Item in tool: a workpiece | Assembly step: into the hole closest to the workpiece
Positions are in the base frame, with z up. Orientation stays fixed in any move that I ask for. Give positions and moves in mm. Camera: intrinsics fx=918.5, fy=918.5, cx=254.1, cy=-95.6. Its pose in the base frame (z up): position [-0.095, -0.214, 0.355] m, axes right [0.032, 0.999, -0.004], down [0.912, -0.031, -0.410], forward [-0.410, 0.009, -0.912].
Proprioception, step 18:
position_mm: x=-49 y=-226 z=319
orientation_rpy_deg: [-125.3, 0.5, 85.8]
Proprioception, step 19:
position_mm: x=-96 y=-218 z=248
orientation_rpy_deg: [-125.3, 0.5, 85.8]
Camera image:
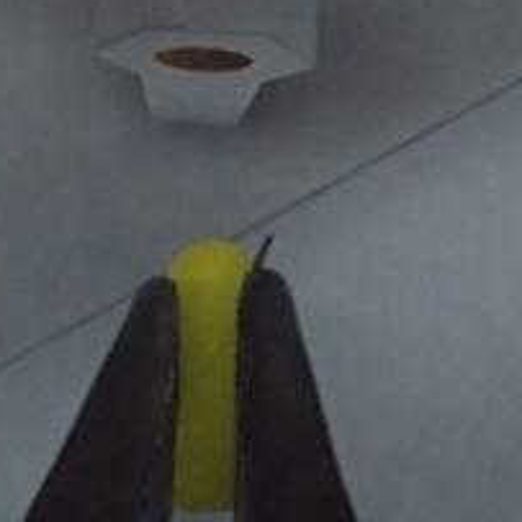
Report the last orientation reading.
[-125.3, 0.5, 85.8]
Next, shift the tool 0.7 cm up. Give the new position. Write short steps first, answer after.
Now at x=-96 y=-218 z=248
Move by x=0 y=0 z=7
x: -96 + 0 = -96
y: -218 + 0 = -218
z: 248 + 7 = 255
Answer: x=-96 y=-218 z=255
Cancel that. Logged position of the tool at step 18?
x=-49 y=-226 z=319
